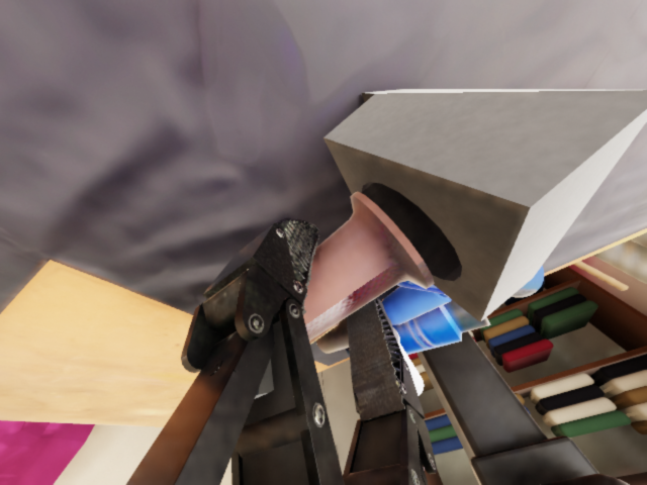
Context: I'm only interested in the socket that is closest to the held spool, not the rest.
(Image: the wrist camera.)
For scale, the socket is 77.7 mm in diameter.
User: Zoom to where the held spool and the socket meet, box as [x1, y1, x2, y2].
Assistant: [300, 130, 540, 370]
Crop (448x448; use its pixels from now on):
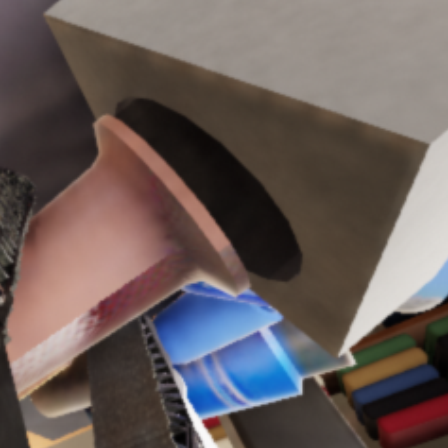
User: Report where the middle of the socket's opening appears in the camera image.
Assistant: [192, 191]
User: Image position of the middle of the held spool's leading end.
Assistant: [167, 200]
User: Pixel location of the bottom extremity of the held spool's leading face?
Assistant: [242, 289]
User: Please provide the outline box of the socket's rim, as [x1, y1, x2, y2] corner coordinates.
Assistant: [114, 97, 302, 280]
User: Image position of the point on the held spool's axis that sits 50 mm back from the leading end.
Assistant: [60, 281]
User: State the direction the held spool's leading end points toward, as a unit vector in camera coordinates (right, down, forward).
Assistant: [0.78, -0.61, -0.12]
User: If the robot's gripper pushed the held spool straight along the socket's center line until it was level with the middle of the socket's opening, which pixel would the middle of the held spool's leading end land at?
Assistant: [180, 190]
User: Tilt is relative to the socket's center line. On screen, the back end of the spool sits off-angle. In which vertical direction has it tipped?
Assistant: Up
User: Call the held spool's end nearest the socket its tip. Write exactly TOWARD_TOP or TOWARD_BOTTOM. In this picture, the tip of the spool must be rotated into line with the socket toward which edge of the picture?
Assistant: TOWARD_TOP
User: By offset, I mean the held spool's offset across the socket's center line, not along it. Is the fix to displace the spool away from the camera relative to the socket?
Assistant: No
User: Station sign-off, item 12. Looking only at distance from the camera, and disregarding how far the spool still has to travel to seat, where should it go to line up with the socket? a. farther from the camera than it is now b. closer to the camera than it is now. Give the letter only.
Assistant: b
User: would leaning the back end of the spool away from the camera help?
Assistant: no
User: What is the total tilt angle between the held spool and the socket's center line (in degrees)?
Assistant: 7°
